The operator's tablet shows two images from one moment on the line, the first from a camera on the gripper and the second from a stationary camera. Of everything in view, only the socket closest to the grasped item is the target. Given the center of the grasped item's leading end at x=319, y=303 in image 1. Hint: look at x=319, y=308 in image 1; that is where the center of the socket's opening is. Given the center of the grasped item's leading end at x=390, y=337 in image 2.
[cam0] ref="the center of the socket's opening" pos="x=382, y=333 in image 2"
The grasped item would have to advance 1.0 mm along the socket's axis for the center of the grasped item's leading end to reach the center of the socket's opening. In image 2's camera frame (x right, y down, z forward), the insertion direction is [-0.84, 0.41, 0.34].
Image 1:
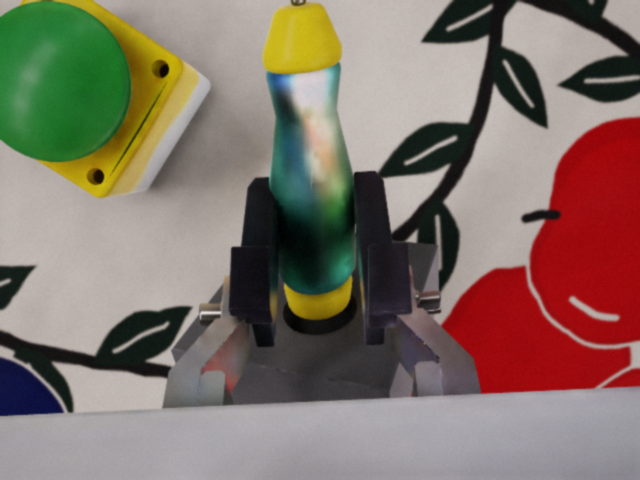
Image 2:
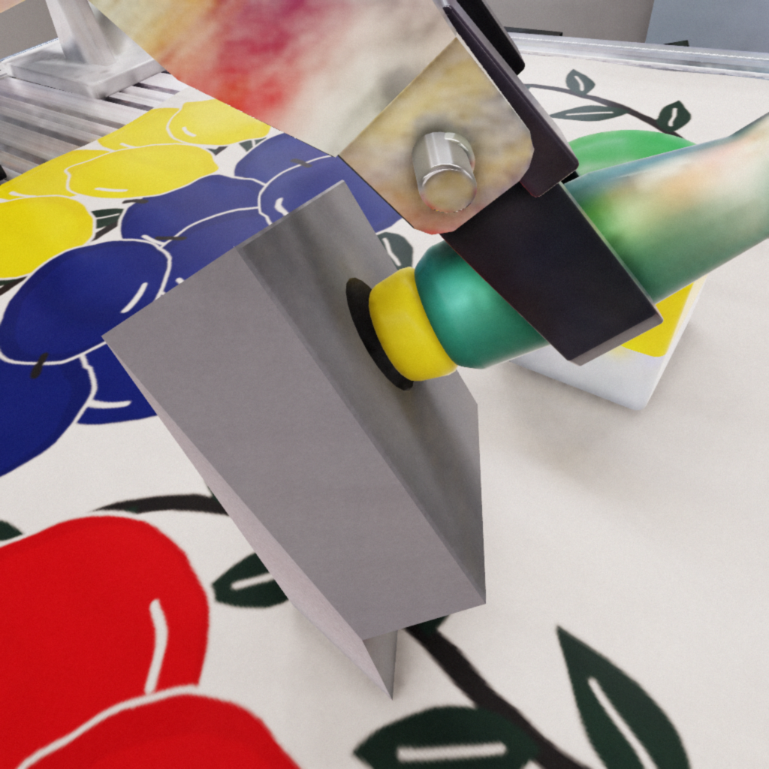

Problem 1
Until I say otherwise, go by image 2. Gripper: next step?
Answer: Swing the grasped item's back end 3 degrees toward the top of the picture, pivoting on its leading end. Move the grasped item 1.5 mm toward the top of the picture and 1.0 mm toward the viewer. Then guide it straight in.
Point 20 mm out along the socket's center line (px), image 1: x=313, y=264
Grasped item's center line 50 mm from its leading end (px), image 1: x=303, y=180
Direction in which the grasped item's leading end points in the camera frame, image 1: [0.11, 0.86, 0.49]
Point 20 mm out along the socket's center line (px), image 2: x=461, y=292
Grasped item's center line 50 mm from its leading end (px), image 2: x=612, y=235
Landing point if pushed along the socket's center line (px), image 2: x=386, y=339
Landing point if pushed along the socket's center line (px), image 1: x=320, y=305
